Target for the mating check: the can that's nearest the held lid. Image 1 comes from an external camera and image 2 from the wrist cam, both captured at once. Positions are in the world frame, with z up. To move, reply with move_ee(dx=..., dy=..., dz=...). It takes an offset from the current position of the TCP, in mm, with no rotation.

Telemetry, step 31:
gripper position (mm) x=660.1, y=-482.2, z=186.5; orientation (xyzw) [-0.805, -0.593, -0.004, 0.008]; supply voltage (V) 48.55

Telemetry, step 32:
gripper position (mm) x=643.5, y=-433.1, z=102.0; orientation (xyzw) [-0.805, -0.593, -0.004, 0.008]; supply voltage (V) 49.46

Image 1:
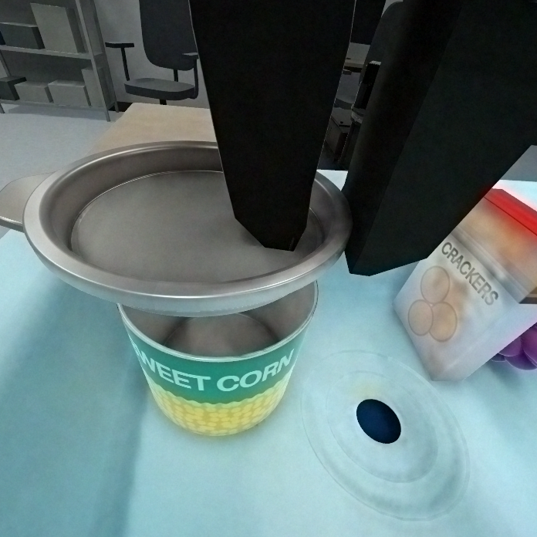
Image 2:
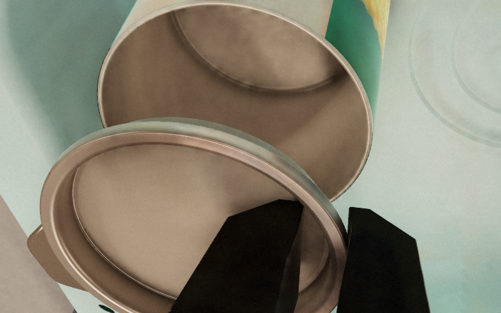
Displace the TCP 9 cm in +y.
move_ee(dx=0.0, dy=90.0, dz=0.0)
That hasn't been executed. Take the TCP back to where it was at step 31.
move_ee(dx=16.6, dy=-49.1, dz=84.5)
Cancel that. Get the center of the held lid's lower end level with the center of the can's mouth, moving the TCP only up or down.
move_ee(dx=0.0, dy=0.0, dz=-21.2)
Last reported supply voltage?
49.46 V
